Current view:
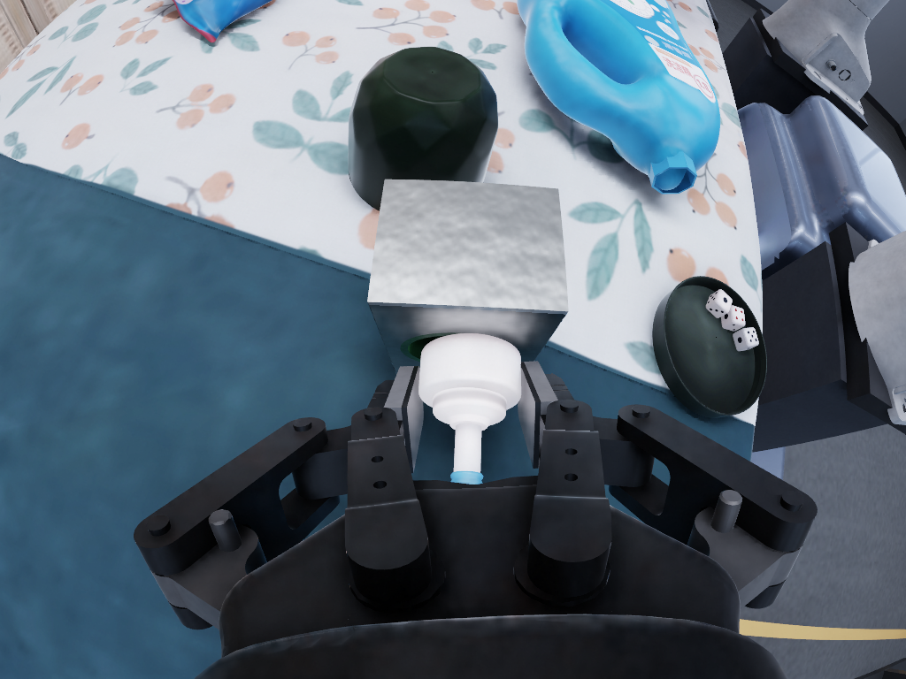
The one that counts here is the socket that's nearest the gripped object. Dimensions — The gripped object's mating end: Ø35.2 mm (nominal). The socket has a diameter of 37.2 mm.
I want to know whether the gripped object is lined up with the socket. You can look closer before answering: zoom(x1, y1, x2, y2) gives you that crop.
zoom(370, 240, 640, 510)
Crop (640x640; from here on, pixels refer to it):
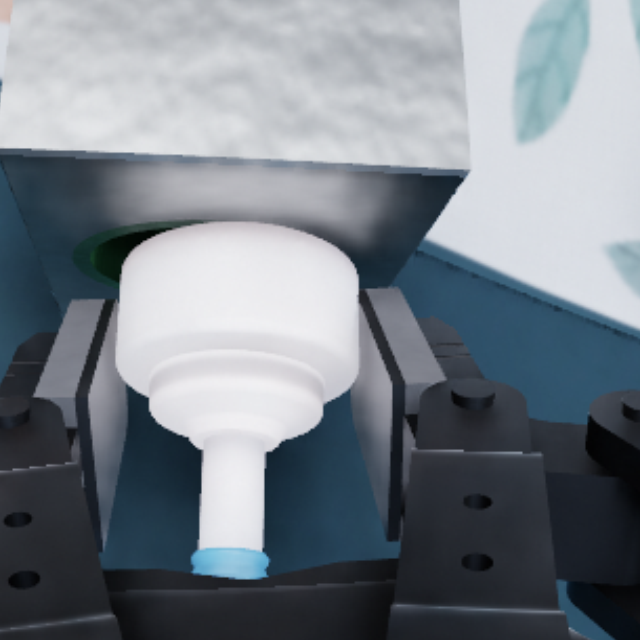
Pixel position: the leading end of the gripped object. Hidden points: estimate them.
(239, 279)
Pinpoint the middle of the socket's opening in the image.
(209, 266)
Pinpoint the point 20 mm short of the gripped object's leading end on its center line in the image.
(236, 405)
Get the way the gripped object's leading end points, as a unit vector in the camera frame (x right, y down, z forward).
[0.04, -0.87, 0.50]
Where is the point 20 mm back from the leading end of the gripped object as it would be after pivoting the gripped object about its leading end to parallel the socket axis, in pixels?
(235, 412)
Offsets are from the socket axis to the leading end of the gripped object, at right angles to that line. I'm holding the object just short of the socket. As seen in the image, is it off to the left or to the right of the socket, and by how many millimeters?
To the right, 5 mm
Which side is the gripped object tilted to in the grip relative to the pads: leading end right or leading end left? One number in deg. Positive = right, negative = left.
4
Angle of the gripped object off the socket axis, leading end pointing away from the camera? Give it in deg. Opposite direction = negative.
11
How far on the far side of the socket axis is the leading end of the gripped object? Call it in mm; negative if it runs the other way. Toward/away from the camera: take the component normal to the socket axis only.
-6
